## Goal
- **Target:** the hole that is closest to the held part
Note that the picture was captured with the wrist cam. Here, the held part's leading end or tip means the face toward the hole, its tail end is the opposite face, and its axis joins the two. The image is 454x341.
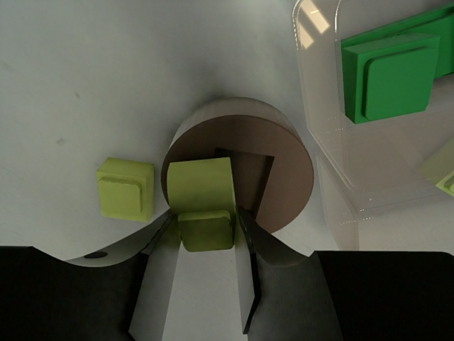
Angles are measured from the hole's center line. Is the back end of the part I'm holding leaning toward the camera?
No.
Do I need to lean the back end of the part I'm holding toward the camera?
Yes.
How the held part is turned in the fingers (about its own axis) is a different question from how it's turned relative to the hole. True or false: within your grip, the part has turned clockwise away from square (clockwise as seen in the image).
False
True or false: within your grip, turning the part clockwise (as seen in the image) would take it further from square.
False
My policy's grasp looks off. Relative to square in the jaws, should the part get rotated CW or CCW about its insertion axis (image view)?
CW
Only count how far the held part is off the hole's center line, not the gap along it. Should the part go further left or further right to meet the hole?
right
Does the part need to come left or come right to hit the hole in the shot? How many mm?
Right, 17 mm
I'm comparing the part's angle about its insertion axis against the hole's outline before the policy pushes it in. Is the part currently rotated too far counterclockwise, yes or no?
Yes.
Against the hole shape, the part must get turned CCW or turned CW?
CW
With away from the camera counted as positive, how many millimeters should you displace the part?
-2 mm
